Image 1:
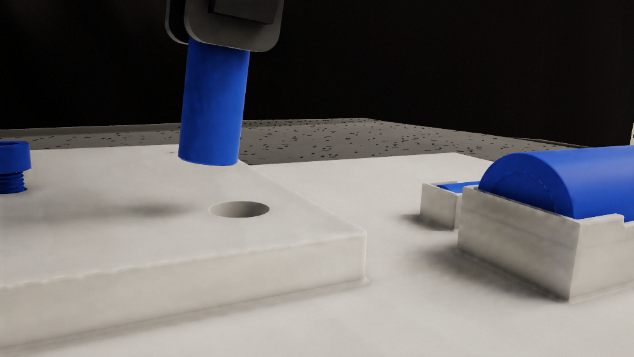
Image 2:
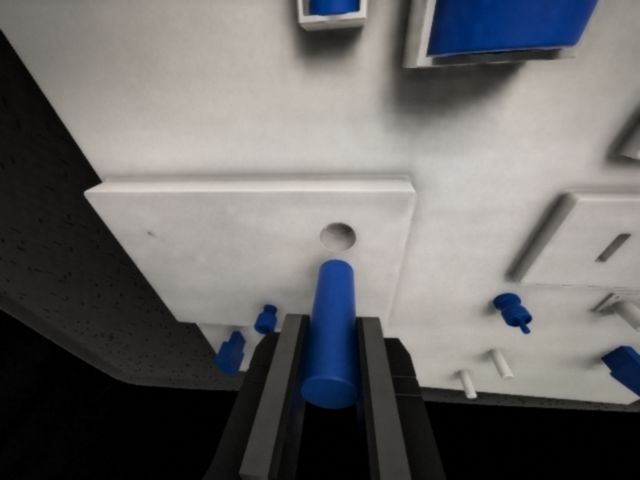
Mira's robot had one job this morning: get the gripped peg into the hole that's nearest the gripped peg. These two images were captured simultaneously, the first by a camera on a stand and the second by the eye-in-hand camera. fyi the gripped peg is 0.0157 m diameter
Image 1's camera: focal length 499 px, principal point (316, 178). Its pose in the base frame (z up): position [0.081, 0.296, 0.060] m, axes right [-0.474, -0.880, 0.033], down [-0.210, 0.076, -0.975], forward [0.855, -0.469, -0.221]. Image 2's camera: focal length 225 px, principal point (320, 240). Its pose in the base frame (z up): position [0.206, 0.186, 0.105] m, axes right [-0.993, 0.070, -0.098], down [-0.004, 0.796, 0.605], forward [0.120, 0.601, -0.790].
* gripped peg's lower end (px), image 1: (207, 160)
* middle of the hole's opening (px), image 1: (239, 208)
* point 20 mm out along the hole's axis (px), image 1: (239, 138)
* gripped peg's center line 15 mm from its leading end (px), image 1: (213, 104)
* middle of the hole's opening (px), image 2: (337, 238)
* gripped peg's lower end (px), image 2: (336, 273)
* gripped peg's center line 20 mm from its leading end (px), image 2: (334, 307)
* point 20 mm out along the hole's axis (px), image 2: (335, 268)
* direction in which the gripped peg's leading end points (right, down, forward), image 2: [0.10, -0.51, 0.86]
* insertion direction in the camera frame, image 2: [0.10, -0.61, 0.79]
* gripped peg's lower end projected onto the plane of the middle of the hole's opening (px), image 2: (337, 252)
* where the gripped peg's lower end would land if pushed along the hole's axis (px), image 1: (208, 211)
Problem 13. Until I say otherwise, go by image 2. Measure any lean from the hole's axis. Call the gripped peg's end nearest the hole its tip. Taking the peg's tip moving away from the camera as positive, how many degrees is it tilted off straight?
7°
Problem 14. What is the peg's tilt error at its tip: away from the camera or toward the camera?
The tip is off by 7° away from the camera.
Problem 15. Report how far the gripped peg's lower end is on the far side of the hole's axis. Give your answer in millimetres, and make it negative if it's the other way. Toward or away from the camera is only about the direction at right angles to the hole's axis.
9
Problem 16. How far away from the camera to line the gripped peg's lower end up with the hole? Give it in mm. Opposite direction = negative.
-9
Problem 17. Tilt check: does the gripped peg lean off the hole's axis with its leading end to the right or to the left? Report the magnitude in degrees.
0°
